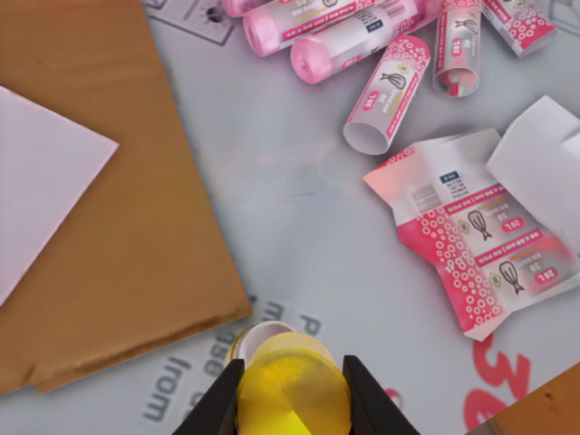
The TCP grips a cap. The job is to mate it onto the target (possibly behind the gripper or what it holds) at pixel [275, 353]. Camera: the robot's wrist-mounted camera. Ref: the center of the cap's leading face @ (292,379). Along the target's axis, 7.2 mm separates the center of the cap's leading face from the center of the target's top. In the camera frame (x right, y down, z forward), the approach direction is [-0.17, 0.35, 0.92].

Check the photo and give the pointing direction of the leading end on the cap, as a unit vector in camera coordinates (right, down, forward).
[0.00, 0.14, 0.99]

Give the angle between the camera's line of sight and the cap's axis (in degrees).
13

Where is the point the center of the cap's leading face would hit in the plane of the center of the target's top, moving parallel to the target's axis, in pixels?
(287,379)

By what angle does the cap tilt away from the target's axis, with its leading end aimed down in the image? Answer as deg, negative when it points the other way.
-13

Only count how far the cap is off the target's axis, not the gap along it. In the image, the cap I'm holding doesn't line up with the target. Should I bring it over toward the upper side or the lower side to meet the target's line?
upper

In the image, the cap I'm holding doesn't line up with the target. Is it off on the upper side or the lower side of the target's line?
lower

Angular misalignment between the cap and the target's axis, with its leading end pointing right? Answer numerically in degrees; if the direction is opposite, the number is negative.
9

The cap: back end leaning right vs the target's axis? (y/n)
No
